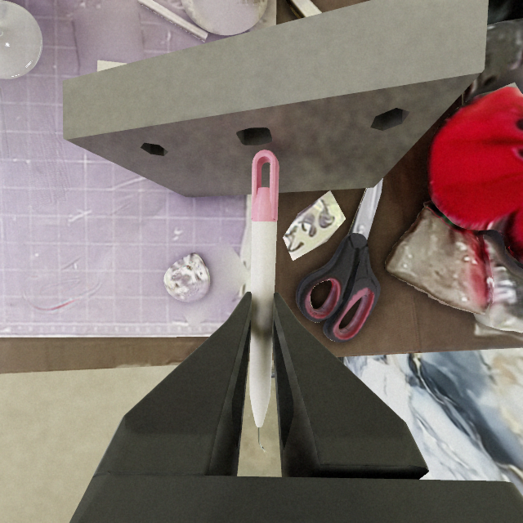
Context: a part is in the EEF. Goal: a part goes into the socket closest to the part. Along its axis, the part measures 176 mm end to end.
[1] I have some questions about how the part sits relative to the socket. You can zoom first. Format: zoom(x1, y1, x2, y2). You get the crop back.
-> zoom(190, 90, 330, 230)
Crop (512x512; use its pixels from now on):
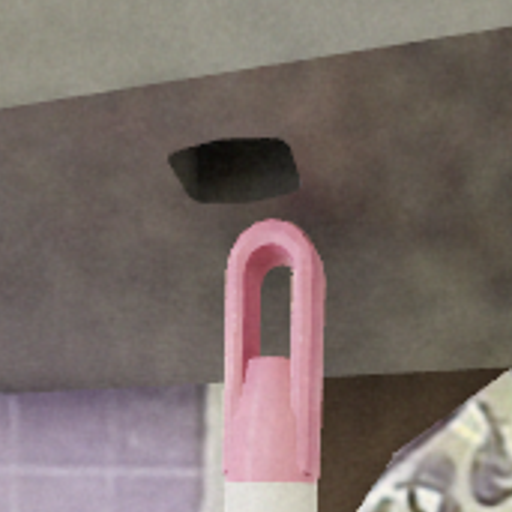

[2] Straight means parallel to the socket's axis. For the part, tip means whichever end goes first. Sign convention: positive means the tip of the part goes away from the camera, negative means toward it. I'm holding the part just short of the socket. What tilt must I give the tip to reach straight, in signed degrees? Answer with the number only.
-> 8

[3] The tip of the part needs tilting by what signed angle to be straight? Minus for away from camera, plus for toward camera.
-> -8°

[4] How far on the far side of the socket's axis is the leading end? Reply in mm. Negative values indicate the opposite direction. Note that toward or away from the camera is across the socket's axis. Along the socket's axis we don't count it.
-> 6.1

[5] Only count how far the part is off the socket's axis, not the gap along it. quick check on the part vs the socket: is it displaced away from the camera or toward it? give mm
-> away from the camera, 6.1 mm

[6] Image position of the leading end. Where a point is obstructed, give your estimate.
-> [277, 227]

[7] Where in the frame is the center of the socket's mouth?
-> [236, 173]

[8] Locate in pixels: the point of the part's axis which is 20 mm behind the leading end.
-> [273, 386]

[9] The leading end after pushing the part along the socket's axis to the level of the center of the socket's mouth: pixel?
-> [278, 202]

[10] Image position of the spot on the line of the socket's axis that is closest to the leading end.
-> [235, 199]
